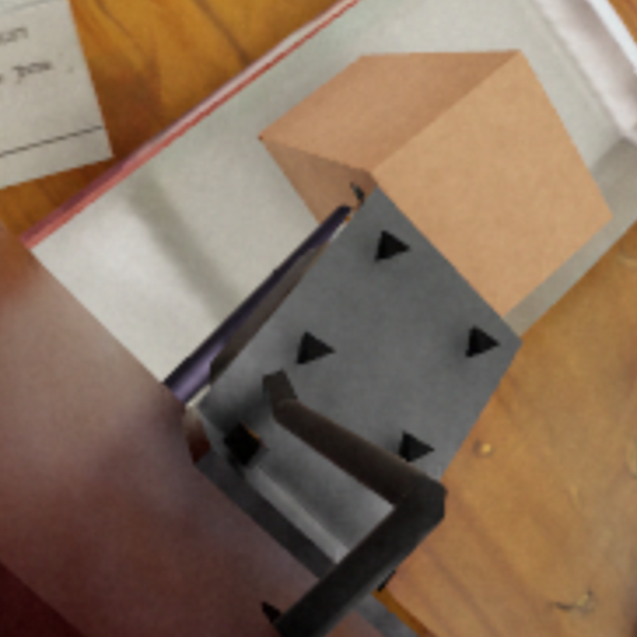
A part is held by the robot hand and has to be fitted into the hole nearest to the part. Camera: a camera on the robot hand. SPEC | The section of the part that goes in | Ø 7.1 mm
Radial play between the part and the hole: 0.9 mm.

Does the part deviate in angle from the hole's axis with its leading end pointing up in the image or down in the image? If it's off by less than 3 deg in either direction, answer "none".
Up
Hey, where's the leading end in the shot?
[353, 212]
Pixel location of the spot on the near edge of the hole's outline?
[370, 200]
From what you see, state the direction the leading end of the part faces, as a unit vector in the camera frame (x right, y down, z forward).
[0.71, -0.70, 0.05]
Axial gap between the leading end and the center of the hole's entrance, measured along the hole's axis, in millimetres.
3.0 mm
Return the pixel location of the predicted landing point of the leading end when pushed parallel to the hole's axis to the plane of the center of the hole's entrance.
[364, 203]
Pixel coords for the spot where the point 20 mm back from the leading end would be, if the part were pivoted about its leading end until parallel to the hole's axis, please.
[277, 272]
